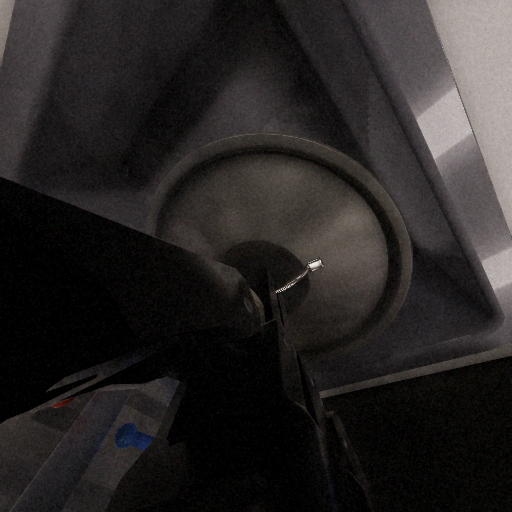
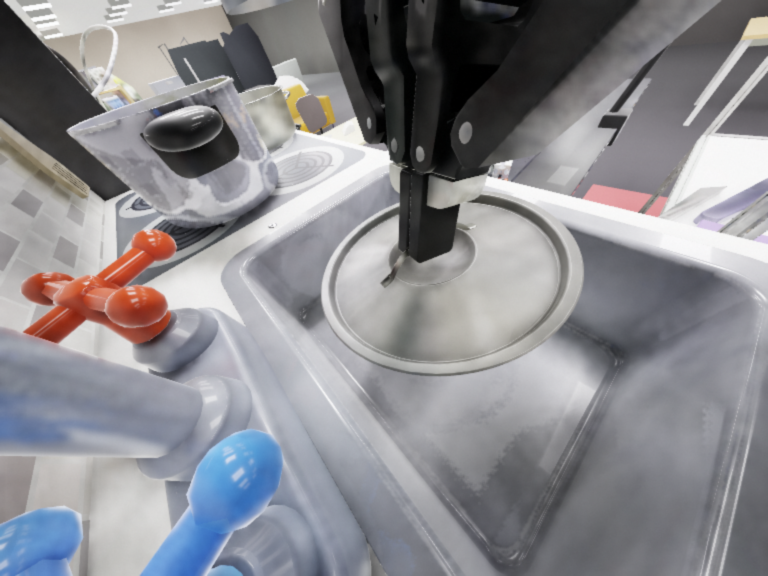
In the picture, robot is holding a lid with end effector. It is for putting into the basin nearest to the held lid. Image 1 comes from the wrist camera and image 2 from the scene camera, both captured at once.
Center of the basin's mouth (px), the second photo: [428, 273]
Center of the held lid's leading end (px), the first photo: [264, 271]
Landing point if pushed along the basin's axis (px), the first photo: [265, 263]

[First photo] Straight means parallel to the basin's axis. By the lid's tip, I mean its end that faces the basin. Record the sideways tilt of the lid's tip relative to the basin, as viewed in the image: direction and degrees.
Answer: Right, 6°

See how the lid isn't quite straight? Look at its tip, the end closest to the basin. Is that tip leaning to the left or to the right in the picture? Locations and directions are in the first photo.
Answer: Right
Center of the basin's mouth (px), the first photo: [261, 262]
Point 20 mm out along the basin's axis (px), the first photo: [257, 287]
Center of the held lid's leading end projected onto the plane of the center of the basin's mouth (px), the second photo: [432, 273]

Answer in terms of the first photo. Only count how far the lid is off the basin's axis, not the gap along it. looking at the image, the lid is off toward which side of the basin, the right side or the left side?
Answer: the right side

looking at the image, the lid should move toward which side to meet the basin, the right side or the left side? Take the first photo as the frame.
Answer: the left side
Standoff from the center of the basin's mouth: 6.8 mm
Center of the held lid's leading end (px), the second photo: [432, 265]

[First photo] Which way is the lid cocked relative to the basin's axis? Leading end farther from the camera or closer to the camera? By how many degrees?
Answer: 2 degrees farther
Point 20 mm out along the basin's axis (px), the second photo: [427, 246]

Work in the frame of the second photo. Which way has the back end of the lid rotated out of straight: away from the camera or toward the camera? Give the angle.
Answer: Away from the camera, 2°

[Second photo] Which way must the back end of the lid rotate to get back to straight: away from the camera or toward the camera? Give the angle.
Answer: Toward the camera, 2°
